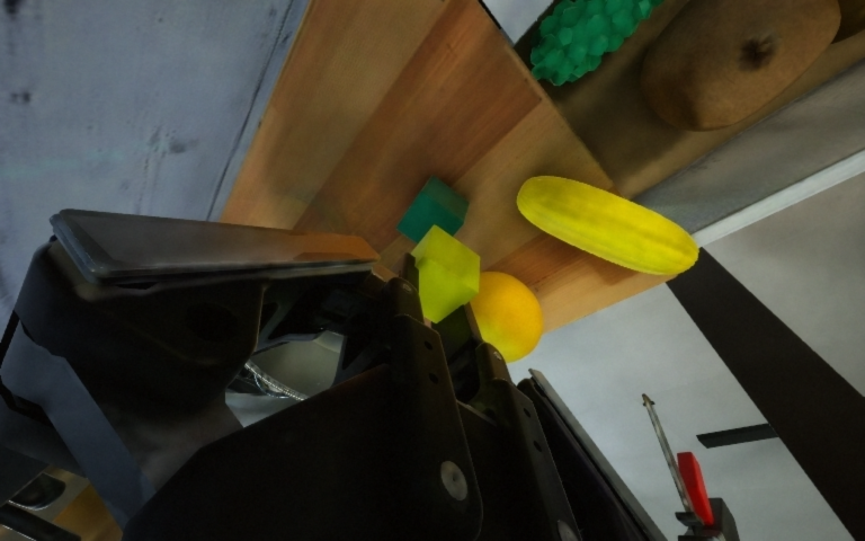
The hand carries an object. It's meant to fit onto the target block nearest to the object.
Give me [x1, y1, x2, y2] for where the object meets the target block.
[370, 140, 580, 350]
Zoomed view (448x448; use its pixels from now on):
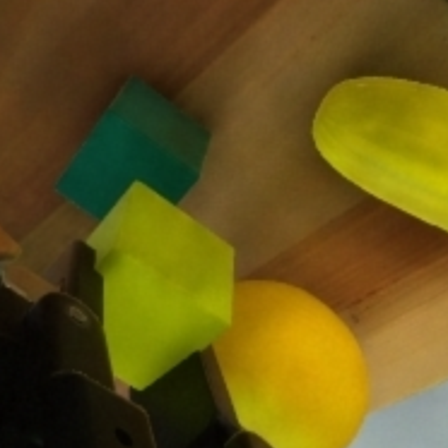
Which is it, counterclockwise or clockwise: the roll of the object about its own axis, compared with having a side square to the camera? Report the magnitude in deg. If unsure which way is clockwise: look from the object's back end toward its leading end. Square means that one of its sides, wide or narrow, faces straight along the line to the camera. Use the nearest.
Clockwise, 25°
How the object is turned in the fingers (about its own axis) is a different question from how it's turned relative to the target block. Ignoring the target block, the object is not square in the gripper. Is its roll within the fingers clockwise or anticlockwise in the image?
Anticlockwise
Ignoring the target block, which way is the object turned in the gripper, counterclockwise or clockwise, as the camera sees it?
It's turned counterclockwise in the gripper.
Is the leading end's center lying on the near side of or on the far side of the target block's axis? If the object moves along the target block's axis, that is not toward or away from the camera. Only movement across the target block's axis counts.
Far side
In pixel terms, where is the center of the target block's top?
(123, 184)
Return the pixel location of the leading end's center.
(151, 252)
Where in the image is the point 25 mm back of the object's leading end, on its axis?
(136, 317)
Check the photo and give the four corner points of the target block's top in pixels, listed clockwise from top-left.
(106, 108), (201, 178), (138, 250), (51, 189)
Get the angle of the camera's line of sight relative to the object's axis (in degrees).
34°
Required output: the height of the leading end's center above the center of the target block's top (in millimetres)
18 mm
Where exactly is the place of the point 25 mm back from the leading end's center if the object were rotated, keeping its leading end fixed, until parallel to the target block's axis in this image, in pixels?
(128, 316)
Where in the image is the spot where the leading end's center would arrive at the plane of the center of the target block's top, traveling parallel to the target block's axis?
(164, 216)
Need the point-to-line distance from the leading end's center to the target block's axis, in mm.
14 mm
